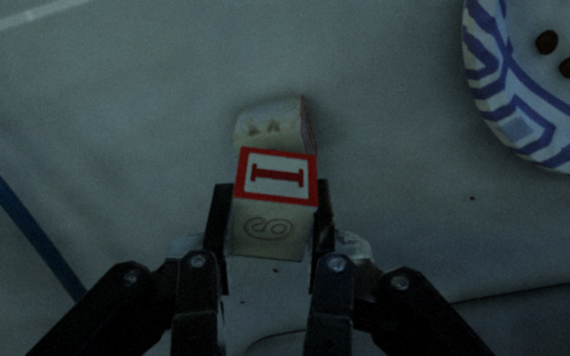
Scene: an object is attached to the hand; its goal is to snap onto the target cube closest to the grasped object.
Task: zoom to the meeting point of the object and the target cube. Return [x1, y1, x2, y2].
[200, 70, 370, 240]
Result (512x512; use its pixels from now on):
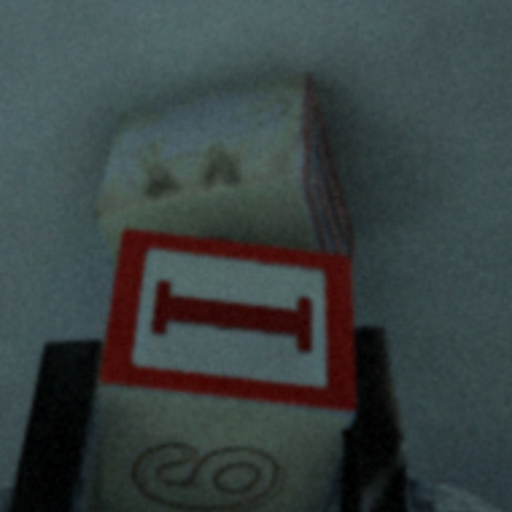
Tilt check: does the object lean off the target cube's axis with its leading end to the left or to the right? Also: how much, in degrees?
Left, 3 degrees
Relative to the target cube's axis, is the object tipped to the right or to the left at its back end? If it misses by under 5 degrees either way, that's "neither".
neither
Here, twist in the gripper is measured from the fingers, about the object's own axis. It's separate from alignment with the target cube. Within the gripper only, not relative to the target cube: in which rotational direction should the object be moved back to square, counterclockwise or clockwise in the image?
Counterclockwise
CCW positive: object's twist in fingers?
-9°
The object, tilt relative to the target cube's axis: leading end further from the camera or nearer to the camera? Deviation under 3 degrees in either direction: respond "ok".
Nearer
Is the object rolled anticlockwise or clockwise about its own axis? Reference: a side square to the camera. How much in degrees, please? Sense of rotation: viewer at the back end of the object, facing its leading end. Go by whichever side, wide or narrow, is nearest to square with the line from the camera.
Clockwise, 7 degrees
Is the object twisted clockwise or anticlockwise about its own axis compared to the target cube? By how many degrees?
Clockwise, 25 degrees
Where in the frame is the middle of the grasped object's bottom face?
[220, 329]
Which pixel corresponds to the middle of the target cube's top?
[226, 284]
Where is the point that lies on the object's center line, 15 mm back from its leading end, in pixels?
[216, 405]
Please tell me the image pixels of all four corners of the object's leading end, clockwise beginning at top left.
[122, 223], [350, 255], [306, 423], [99, 397]
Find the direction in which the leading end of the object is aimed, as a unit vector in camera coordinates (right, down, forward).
[0.01, -0.65, 0.76]
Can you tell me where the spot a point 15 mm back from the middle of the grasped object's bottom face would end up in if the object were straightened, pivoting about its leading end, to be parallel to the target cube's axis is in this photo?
[210, 397]
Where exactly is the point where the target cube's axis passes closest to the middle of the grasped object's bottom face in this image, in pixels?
[220, 329]
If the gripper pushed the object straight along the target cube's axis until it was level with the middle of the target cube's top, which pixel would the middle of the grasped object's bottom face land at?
[226, 285]
